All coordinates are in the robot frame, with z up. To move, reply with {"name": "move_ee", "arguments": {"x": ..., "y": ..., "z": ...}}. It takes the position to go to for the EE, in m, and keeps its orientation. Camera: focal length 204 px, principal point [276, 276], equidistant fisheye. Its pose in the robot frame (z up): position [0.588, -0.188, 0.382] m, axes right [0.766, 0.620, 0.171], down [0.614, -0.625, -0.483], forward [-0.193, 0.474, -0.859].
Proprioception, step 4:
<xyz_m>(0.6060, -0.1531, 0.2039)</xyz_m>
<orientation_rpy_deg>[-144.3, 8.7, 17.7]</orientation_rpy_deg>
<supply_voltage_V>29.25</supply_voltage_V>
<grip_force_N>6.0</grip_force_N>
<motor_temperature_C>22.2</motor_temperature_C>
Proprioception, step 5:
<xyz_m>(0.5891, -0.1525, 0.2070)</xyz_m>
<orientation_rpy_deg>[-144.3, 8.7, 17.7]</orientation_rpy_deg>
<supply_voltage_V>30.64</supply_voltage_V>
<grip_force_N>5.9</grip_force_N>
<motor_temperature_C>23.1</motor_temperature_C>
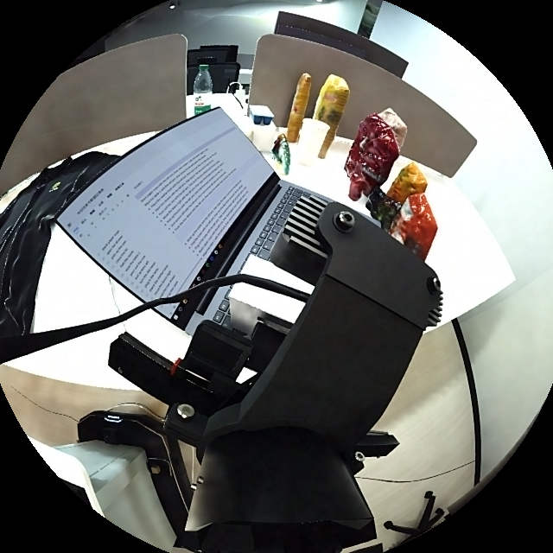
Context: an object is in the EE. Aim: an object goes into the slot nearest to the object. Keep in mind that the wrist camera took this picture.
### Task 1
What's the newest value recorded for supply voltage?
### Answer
30.64 V

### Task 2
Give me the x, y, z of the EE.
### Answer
(0.5891, -0.1525, 0.2070)
